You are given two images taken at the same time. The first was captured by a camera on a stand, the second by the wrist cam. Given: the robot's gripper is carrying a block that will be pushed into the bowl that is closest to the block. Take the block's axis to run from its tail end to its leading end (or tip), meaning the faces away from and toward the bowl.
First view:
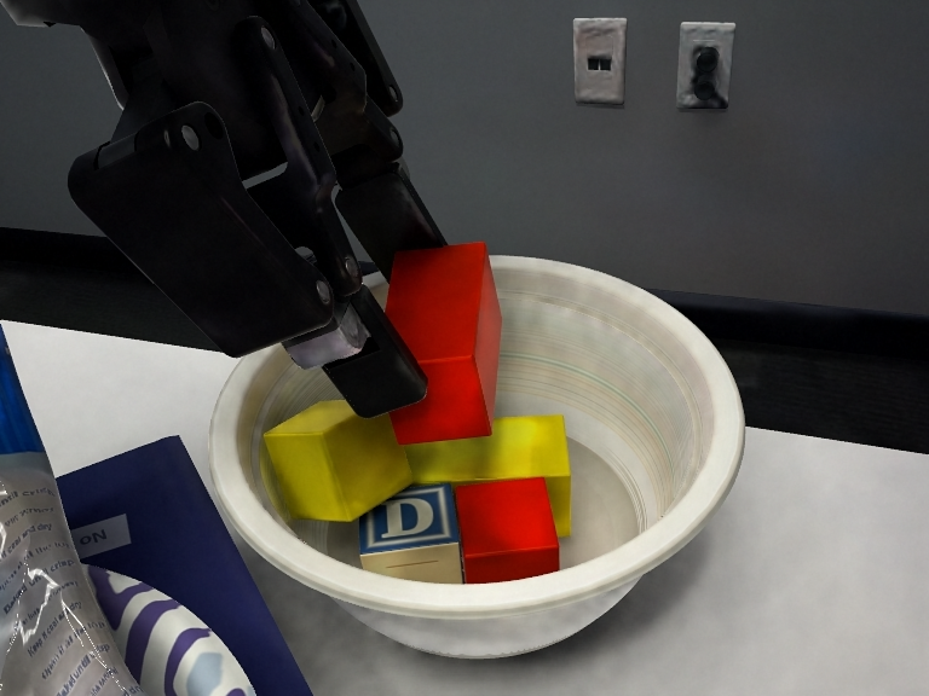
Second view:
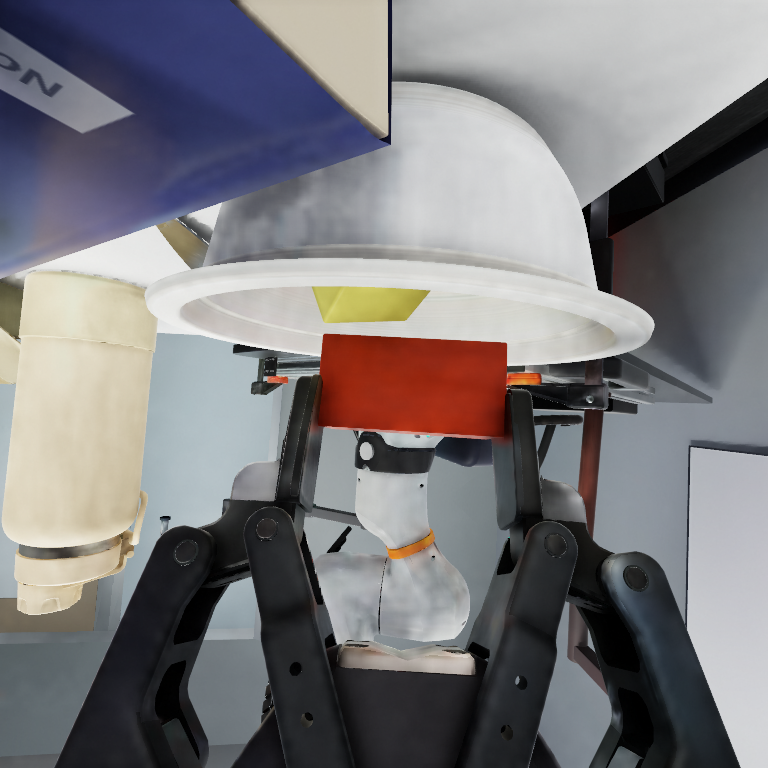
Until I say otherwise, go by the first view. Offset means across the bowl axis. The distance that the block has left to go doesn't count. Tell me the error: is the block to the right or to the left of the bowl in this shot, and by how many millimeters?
To the left, 5.5 millimeters

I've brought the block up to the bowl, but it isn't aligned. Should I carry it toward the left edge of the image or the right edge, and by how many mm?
The right edge, 5.5 mm

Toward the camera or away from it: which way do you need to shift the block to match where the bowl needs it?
Toward

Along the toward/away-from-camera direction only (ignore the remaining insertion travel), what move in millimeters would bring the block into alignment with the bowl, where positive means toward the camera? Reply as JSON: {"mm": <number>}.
{"mm": 7.5}

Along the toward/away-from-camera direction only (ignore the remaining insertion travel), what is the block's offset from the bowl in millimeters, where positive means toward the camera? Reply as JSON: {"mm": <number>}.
{"mm": -7.5}

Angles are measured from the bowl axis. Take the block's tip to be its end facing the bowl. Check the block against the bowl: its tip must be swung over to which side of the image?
Left

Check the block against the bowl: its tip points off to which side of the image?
Right
